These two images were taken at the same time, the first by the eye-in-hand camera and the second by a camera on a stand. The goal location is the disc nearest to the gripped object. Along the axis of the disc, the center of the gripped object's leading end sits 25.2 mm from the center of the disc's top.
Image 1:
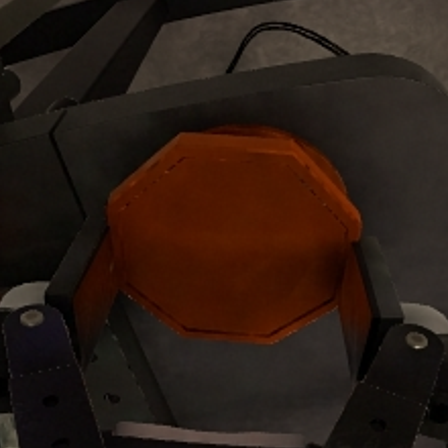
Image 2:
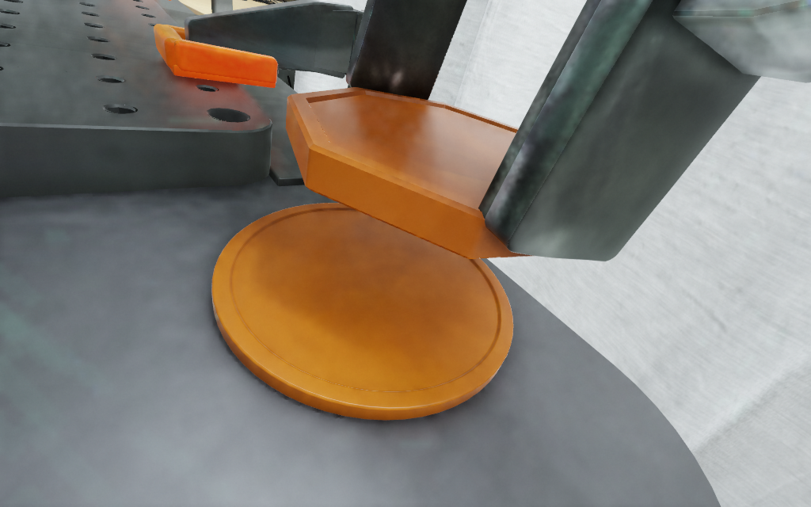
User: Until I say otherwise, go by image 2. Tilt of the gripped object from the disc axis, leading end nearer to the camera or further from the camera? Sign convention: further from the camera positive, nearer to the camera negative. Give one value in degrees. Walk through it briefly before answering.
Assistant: Leading end at (446, 169)
10 mm back along its center line: (462, 121)
If it were straight, that would be at (462, 122)
The difference has a component of 0.1 px further from the camera
At about 1.14 px/mm, that's 0.1 / 1.14 = 0.1 mm
Its back end leans asin(0.1 / 10) = 1° that way, so its leading end points nearer to the camera
Answer: -1

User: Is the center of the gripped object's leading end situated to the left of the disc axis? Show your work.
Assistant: Leading end at (446, 169), disc at (374, 274)
Gap along the axis ≈ 25.2 mm
Pushed straight on, it lands at (415, 262)
Its miss has a component of 36.0 px to the right
Scale that way ≈ 4.17 px/mm
Offset = 36.0 / 4.17 = 8.6 mm
Answer: no

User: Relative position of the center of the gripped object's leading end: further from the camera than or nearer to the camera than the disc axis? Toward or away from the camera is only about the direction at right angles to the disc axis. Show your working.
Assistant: Image 2: leading end at (446, 169), disc at (374, 274)
Image 1: leading end at (232, 241), disc at (245, 225)
Let g be the gap along the axis, d the offset away from image 2's camera, and s the offset to the right in image 2
s ≈ 8.6 mm
In image 2 it looks 25.3 mm out along the axis: 0.79 g + 0.61 d - 0.04 s = 25.3
In image 1 it looks 4.5 mm out along the axis: 0.58 g - 0.43 d - 0.69 s = 4.5
Solving: g = 25.1 mm, d = 9.6 mm
Answer: further
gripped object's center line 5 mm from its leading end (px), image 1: (231, 253)
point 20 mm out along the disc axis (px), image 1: (244, 265)
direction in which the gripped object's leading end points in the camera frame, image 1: [0.09, -0.63, 0.77]
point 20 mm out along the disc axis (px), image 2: (394, 196)
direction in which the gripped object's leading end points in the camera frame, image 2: [-0.24, 0.81, 0.54]
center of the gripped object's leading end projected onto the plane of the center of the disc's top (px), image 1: (235, 191)

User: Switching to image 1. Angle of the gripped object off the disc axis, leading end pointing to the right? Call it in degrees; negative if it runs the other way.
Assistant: 1

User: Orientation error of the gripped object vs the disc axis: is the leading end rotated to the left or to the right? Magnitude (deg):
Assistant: right, 1°
